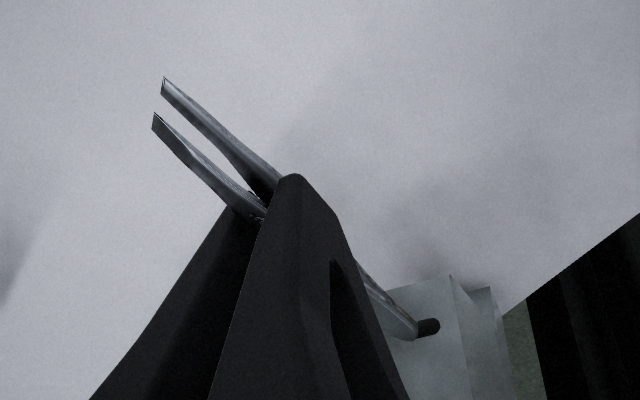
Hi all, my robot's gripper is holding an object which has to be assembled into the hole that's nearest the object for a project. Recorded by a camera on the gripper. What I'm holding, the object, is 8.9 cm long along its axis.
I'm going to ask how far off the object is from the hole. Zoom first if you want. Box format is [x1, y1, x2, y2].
[380, 280, 480, 380]
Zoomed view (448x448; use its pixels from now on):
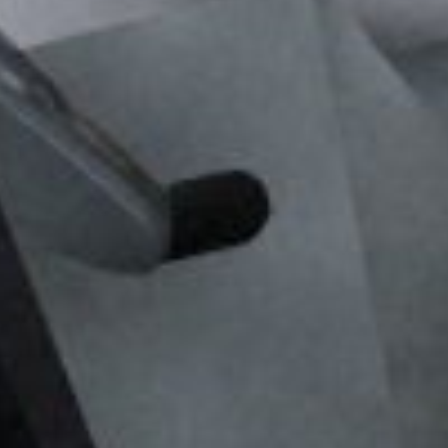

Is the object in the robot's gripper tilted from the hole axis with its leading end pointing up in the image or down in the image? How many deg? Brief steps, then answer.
Leading end at (142, 260)
10 mm back along its center line: (61, 185)
If it were straight, that would be at (74, 206)
The difference has a component of 23.5 px up in the image
At about 20.62 px/mm, that's 23.5 / 20.62 = 1.1 mm
Its tail end leans asin(1.1 / 10) = 6° that way, so its leading end points down in the image
Answer: down, 6°

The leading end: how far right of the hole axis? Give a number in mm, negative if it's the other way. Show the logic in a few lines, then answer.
Leading end at (142, 260), hole at (188, 218)
Gap along the axis ≈ 1.0 mm
Pushed straight in, it lands at (148, 265)
Its miss has a component of 43.0 px left
Scale that way ≈ 19.38 px/mm
Offset = 43.0 / 19.38 = 2.2 mm
Answer: -2.2

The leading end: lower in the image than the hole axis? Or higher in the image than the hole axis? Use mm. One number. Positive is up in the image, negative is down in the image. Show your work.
Leading end at (142, 260), hole at (188, 218)
Gap along the axis ≈ 1.0 mm
Pushed straight in, it lands at (148, 265)
Its miss has a component of 41.7 px down in the image
Scale that way ≈ 19.65 px/mm
Offset = 41.7 / 19.65 = 2.1 mm
Answer: -2.1

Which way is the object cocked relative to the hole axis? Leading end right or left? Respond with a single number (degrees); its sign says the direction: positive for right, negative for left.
4

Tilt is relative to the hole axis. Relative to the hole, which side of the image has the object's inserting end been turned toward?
Right
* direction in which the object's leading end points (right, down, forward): [0.48, 0.50, 0.73]
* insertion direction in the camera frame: [0.42, 0.41, 0.81]
